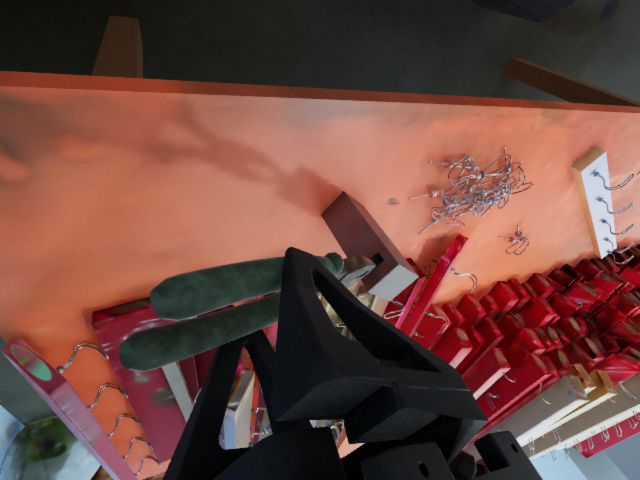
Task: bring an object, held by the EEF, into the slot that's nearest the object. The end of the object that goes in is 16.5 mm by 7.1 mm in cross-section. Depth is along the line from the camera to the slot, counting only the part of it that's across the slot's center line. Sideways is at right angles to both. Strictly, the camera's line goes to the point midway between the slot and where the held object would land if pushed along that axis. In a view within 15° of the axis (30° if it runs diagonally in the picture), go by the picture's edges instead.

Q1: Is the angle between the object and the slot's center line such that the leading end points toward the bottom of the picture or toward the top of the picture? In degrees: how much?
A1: 17 degrees up
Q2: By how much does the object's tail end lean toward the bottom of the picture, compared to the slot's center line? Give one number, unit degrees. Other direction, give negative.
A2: +17
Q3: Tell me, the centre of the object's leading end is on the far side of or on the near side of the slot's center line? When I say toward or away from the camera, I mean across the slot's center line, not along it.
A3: near side
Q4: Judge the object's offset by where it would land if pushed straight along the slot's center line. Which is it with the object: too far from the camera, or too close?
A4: Too close to the camera, 3 mm.
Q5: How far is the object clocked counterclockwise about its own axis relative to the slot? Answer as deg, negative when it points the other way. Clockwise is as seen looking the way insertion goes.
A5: -1
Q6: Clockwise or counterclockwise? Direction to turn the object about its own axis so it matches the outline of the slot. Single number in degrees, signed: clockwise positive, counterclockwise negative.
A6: -1
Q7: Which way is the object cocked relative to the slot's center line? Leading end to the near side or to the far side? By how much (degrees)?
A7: 17 degrees to the far side
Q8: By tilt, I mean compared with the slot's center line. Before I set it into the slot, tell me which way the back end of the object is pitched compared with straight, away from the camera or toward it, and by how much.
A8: Toward the camera by 17°
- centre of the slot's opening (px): [372, 263]
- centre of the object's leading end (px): [371, 267]
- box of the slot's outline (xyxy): [360, 251, 384, 276]
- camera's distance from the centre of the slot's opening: 25.2 cm
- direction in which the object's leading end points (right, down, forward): [0.55, -0.05, 0.83]
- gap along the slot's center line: 4 mm
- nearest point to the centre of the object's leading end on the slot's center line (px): [369, 262]
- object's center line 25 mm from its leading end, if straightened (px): [351, 256]
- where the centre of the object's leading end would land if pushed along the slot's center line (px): [373, 268]
